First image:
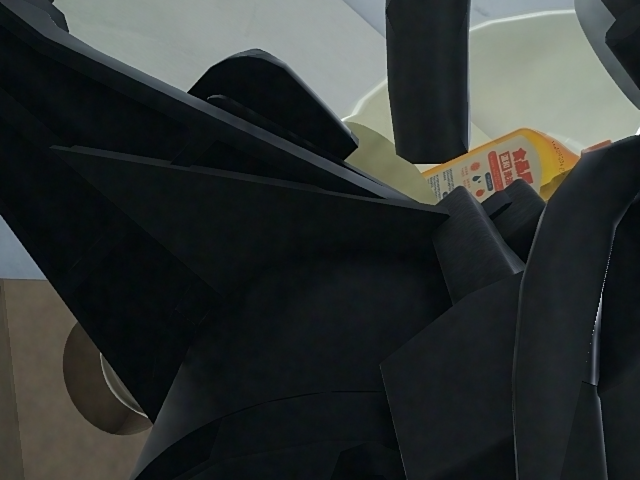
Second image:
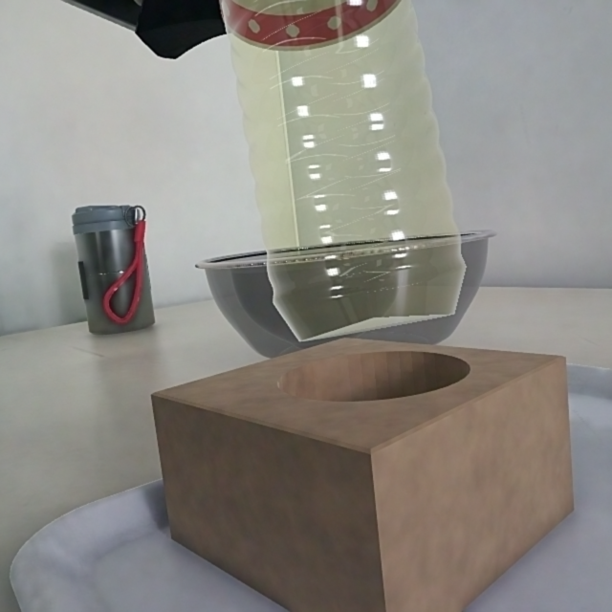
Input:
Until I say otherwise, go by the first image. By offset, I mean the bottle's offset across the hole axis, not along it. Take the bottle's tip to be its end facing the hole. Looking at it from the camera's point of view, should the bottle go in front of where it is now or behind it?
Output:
front
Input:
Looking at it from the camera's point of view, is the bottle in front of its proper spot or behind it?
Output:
behind
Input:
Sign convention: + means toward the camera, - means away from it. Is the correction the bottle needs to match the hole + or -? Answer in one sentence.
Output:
The correction is +.
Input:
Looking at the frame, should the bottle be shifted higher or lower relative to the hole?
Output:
Higher
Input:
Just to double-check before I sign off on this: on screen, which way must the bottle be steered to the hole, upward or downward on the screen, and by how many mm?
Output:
Upward, 2 mm
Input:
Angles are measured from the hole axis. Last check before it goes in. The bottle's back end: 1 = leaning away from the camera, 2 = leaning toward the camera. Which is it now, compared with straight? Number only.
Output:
2
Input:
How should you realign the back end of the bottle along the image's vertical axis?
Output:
Tilt it down
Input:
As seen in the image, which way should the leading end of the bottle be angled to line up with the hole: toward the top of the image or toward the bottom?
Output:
top
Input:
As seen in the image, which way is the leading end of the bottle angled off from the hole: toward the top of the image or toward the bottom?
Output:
bottom
